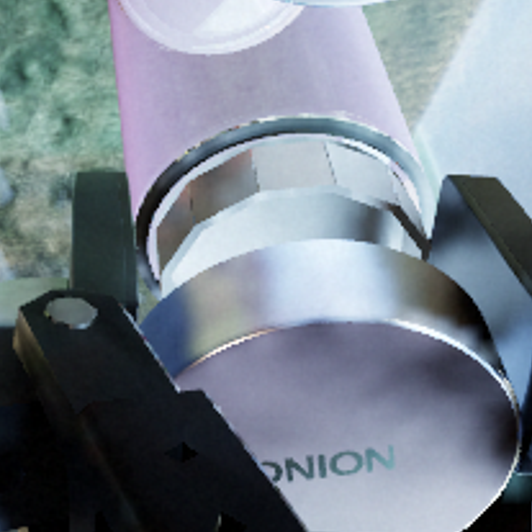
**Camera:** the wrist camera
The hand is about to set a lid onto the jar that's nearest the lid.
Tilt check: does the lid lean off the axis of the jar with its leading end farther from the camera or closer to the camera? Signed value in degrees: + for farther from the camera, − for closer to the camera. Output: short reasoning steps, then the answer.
Leading end at (302, 382)
10 mm back along its center line: (316, 446)
If it were straight, that would be at (317, 450)
The difference has a component of 4.6 px closer to the camera
At about 5.39 px/mm, that's 4.6 / 5.39 = 0.9 mm
Its tail end leans asin(0.9 / 10) = 5° that way, so its leading end points farther from the camera
Answer: +5
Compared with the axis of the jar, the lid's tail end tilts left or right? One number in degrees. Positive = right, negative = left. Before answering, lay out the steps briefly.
Leading end at (302, 382)
10 mm back along its center line: (316, 446)
If it were straight, that would be at (317, 450)
The difference has a component of 0.1 px left
At about 9.11 px/mm, that's 0.1 / 9.11 = 0.0 mm
Its tail end leans asin(0.0 / 10) = 0° that way
Answer: 0
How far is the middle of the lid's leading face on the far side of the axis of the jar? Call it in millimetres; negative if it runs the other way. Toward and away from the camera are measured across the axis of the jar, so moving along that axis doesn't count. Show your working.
Leading end at (302, 382), jar at (294, 287)
Gap along the axis ≈ 25.2 mm
Pushed straight on, it lands at (269, 236)
Its miss has a component of 54.5 px closer to the camera
Scale that way ≈ 5.16 px/mm
Offset = 54.5 / 5.16 = 10.6 mm
Answer: -10.6
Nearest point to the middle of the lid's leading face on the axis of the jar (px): (328, 432)
